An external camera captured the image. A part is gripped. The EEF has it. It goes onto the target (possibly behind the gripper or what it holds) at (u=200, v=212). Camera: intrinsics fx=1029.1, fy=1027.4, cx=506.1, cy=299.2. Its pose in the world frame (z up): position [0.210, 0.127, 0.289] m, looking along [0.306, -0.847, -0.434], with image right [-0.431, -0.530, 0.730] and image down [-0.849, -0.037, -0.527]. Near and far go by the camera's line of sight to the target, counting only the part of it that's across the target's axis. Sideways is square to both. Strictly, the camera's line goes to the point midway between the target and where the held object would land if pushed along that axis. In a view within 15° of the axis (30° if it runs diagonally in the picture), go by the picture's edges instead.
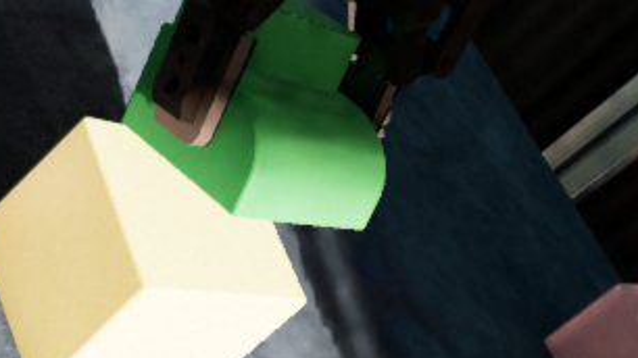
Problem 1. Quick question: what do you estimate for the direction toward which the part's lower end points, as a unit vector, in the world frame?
[-0.43, 0.00, -0.90]

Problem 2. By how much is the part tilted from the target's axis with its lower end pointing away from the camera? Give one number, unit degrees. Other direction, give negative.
-16

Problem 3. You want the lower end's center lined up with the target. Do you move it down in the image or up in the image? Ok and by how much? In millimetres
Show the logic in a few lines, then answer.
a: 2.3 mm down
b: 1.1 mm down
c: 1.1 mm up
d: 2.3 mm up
Lower end at (246, 178), target at (200, 212)
Gap along the axis ≈ 24.5 mm
Pushed straight on, it lands at (202, 219)
Its miss has a component of 6.8 px down in the image
Scale that way ≈ 2.95 px/mm
Offset = 6.8 / 2.95 = 2.3 mm
Final answer: d

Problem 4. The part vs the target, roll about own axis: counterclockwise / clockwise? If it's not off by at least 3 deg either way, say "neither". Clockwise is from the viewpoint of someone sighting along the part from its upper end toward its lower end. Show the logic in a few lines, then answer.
Across its lower end, its midline runs from (189, 135) to (307, 226)
Matched to the target, that would run from (194, 136) to (302, 225)
So it's rolled about 4° counterclockwise
Final answer: Counterclockwise

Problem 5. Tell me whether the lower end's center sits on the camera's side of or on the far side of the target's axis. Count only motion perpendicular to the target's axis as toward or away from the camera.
Camera's side

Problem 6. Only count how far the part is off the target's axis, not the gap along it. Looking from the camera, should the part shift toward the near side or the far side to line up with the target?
Far side

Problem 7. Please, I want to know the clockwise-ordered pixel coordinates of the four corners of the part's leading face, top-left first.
(110, 120), (256, 147), (369, 232), (233, 218)

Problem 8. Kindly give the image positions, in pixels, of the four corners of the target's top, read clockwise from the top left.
(78, 111), (241, 147), (309, 302), (148, 294)

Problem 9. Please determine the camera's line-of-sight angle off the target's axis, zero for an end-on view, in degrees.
55

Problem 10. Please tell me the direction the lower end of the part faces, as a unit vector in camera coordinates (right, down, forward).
[-0.48, 0.84, 0.26]

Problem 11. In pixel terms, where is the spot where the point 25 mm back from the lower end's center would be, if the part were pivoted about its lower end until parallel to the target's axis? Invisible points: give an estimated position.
(293, 135)

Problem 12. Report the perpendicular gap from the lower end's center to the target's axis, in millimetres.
3.1
